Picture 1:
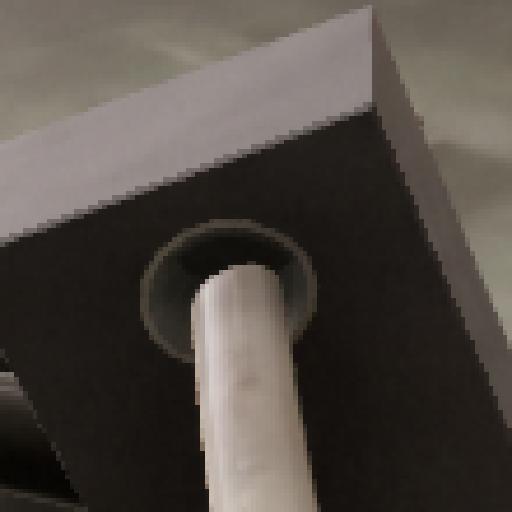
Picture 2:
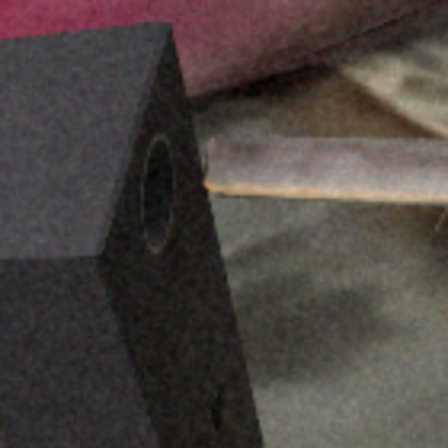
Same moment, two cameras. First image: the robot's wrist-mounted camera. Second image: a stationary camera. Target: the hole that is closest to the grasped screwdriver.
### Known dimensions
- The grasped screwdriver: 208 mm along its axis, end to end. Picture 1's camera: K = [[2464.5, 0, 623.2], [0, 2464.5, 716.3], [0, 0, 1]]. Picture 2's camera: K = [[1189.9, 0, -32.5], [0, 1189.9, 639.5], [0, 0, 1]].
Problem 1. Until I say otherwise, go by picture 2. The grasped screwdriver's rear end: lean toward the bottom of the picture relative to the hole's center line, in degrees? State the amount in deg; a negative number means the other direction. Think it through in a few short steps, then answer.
Leading end at [203, 165]
10 mm back along its center line: [332, 170]
If it were straight, that would be at [331, 157]
The difference has a component of 12.6 px toward the bottom of the picture
At about 13.87 px/mm, that's 12.6 / 13.87 = 0.9 mm
Its rear end leans asin(0.9 / 10) = 5° that way, so its leading end points toward the top of the picture
Answer: 5
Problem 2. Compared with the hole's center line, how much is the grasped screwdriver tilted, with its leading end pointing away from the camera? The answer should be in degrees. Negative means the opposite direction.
-10
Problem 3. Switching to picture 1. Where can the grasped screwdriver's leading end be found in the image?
[236, 292]
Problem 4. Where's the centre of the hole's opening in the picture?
[228, 296]
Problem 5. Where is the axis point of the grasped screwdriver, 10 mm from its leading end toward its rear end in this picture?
[253, 401]
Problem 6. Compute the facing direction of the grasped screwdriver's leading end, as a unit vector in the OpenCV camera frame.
[-0.20, -0.67, 0.72]
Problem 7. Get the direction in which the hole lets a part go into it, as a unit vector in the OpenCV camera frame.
[-0.09, -0.56, 0.82]
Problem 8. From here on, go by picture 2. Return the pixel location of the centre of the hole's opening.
[158, 194]
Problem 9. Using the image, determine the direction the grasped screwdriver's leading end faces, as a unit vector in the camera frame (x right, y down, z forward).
[-0.96, -0.13, 0.24]
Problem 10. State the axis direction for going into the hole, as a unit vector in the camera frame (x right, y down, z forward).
[-0.90, -0.11, 0.42]
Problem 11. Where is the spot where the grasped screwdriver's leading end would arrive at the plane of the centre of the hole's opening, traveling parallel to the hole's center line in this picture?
[158, 167]
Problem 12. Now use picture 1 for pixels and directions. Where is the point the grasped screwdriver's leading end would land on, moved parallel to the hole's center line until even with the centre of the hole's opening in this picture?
[239, 263]
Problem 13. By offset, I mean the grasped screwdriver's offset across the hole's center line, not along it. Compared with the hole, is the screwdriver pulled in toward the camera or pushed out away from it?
Pulled in
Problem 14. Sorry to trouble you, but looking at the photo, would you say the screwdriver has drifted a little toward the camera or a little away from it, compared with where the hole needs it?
toward
